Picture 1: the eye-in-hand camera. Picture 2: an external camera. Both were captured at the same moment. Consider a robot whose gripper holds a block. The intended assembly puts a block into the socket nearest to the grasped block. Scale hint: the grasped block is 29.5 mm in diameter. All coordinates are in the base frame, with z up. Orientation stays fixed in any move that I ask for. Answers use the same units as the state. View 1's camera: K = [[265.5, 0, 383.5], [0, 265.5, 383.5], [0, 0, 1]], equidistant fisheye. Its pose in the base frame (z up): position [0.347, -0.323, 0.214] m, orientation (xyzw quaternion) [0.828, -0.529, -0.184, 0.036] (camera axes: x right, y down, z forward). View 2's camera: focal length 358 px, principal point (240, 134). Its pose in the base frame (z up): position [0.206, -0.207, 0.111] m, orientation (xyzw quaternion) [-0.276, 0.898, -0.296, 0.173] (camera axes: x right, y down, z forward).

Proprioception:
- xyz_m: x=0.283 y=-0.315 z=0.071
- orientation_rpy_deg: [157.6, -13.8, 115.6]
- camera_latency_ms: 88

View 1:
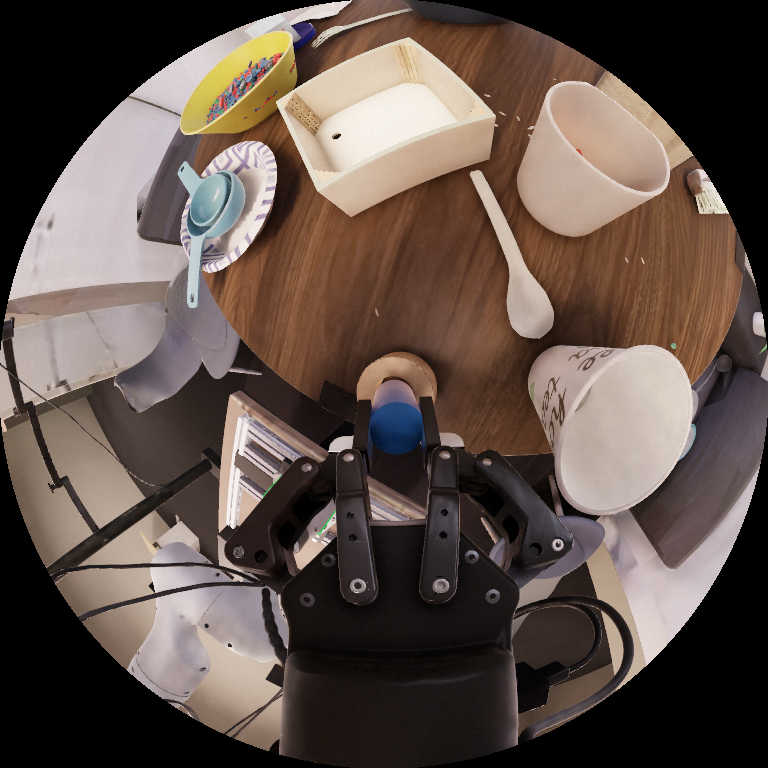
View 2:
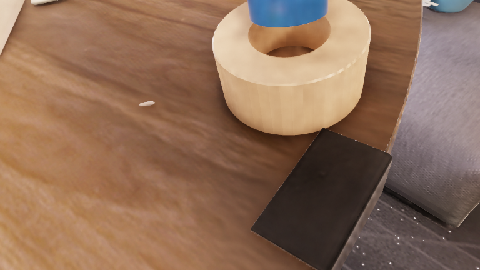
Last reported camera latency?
88 ms
